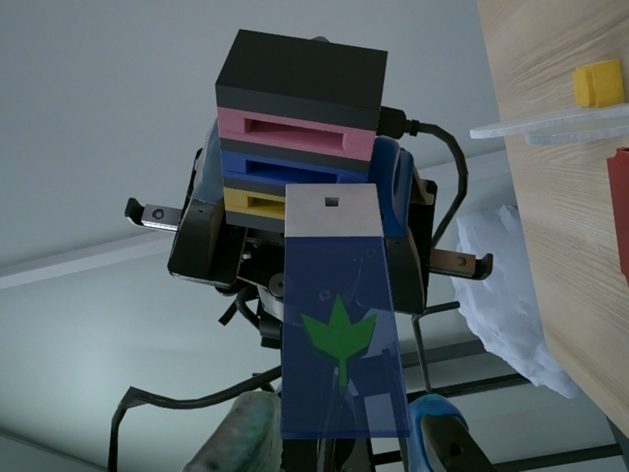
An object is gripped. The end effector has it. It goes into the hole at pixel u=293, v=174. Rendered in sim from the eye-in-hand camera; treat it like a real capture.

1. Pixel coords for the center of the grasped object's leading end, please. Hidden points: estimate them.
(330, 187)
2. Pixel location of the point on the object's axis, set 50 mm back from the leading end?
(339, 327)
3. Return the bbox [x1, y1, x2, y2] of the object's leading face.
[286, 182, 375, 192]
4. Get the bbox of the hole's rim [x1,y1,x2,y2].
[248, 162, 338, 187]
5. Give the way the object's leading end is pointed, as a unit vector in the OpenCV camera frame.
[-0.02, -0.70, 0.71]
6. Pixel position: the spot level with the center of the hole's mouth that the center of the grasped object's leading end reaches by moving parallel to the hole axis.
(332, 177)
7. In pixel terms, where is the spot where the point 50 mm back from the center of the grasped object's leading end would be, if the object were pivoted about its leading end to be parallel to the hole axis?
(300, 338)
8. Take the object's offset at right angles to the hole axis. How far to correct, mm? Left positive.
11.8 mm
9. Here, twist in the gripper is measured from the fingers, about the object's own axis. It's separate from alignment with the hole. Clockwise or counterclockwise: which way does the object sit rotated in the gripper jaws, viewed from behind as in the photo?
Clockwise
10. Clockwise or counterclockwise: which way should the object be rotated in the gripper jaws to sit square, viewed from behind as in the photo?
Counterclockwise
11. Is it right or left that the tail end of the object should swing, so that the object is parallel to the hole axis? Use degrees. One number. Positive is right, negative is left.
-9
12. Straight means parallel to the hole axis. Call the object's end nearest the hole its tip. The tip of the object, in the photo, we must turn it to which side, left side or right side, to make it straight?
right
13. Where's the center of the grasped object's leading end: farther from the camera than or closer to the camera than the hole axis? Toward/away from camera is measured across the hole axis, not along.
Closer
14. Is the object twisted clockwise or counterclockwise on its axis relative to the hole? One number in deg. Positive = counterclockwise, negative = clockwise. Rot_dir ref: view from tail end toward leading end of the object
4
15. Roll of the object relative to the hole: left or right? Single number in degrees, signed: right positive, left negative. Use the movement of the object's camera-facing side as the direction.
-4
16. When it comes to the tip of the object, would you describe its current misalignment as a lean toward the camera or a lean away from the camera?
Away
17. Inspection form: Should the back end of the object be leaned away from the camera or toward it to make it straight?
The back end should be leaned 8° away from the camera.
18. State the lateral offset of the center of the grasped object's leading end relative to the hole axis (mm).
12.1 mm
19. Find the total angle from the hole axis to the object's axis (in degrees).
12 deg
